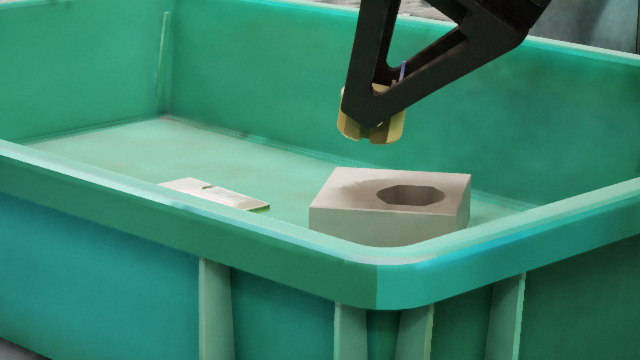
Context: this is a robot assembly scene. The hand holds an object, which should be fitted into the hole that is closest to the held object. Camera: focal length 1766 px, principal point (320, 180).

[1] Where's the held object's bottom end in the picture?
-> (368, 135)
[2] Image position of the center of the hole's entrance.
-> (411, 195)
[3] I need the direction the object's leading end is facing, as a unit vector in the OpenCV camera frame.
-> [-0.16, 0.92, 0.35]
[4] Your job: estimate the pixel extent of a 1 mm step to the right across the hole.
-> 2.5
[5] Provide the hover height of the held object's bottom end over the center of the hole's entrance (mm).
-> 24 mm
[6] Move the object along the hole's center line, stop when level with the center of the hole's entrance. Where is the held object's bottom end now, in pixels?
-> (367, 191)
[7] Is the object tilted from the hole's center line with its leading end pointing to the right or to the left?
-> Left
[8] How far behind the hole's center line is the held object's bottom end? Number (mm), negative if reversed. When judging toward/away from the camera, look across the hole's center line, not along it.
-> 4
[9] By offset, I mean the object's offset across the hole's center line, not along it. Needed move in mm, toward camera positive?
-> 4 mm
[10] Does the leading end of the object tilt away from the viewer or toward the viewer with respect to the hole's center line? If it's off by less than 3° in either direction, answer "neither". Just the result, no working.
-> Away
